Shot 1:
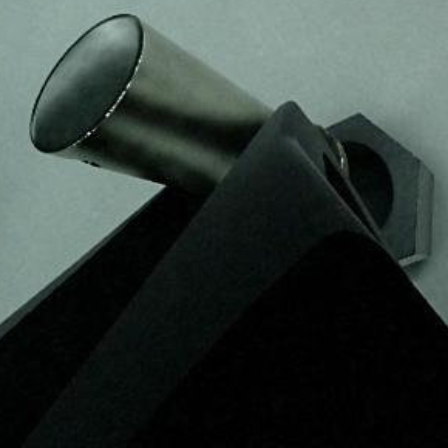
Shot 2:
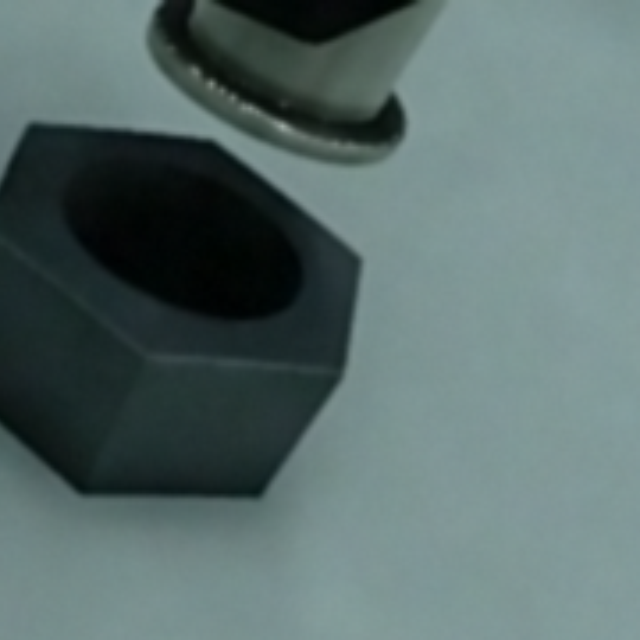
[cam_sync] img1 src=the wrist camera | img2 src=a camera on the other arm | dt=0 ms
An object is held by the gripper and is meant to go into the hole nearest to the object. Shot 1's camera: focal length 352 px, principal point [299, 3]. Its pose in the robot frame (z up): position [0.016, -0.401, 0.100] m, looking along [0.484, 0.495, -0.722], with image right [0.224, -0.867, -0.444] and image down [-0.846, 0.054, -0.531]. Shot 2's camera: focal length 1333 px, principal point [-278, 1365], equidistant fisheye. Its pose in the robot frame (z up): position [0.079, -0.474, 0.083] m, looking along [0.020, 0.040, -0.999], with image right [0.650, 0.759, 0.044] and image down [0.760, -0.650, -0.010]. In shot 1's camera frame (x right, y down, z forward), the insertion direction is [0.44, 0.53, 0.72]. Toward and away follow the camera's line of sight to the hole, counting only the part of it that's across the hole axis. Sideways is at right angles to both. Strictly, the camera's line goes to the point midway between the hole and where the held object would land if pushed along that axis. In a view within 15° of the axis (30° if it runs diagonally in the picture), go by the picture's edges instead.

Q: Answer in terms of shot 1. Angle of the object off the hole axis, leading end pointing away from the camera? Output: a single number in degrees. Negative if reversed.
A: -1.1
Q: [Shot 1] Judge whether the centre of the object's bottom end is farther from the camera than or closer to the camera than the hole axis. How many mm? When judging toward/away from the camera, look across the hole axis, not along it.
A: farther, 4.8 mm
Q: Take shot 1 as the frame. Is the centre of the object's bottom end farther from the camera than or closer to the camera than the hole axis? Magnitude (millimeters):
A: farther, 4.8 mm
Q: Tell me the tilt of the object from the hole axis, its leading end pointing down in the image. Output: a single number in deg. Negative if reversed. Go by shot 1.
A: 1.3
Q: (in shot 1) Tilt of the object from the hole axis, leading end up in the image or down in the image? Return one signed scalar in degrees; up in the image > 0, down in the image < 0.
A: -1.3
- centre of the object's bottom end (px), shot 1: [302, 175]
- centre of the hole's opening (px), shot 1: [348, 188]
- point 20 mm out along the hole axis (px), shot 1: [320, 176]
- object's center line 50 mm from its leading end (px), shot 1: [161, 110]
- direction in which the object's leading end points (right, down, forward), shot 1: [0.45, 0.55, 0.70]
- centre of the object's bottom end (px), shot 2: [272, 85]
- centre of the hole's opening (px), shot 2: [185, 234]
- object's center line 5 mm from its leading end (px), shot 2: [291, 50]
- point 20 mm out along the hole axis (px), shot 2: [247, 101]
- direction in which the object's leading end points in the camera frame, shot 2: [-0.07, 0.00, 1.00]
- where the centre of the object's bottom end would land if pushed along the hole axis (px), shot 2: [207, 219]
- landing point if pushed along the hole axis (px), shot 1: [332, 187]
